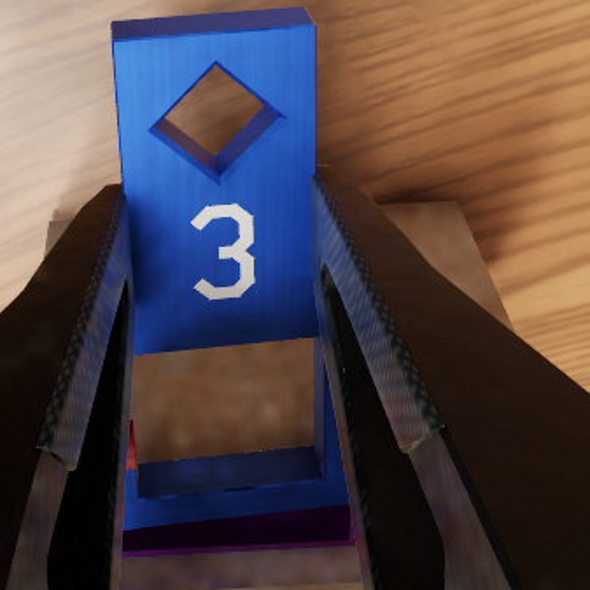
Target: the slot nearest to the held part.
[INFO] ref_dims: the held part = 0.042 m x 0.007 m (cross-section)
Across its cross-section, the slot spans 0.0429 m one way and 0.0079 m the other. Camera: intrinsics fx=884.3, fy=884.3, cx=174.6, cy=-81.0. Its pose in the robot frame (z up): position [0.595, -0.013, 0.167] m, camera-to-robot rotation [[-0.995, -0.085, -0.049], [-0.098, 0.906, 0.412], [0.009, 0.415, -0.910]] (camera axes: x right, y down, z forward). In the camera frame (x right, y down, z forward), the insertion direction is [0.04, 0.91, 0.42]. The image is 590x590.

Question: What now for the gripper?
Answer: Tilt the held part's rear end 8° nearer to the camera, pivoting on its leading end. Twist it 4° clockwise, as seen from its rear end. Shift the held part 1 mm nearer to the camera. Then slide it straight in.
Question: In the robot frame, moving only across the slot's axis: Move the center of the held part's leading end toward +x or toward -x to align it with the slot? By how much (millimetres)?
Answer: 0 mm
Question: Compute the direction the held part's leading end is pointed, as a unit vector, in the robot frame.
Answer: [-0.14, 0.98, 0.14]
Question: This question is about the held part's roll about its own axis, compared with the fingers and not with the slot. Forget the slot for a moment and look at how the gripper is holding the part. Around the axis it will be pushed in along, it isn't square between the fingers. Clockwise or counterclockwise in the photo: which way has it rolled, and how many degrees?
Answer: counterclockwise, 5 degrees
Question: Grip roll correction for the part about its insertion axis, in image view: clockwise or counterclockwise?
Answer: clockwise
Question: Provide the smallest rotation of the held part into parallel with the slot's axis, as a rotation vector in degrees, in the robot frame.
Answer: [-8, -1, 0]
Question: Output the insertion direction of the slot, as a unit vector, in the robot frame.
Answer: [-0.14, 0.99, 0.00]
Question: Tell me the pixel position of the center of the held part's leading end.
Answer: (230, 499)
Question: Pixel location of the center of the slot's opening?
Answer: (229, 521)
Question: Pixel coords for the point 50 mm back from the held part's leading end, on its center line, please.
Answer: (220, 243)
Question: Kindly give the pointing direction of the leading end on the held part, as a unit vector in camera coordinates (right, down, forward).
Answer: [0.05, 0.96, 0.29]
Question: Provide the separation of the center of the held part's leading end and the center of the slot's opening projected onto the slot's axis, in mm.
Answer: 5 mm
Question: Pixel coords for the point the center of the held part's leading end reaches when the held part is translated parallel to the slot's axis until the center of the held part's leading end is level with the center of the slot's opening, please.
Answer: (230, 517)
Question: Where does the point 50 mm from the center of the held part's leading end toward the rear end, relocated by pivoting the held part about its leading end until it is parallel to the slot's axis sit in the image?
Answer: (224, 276)
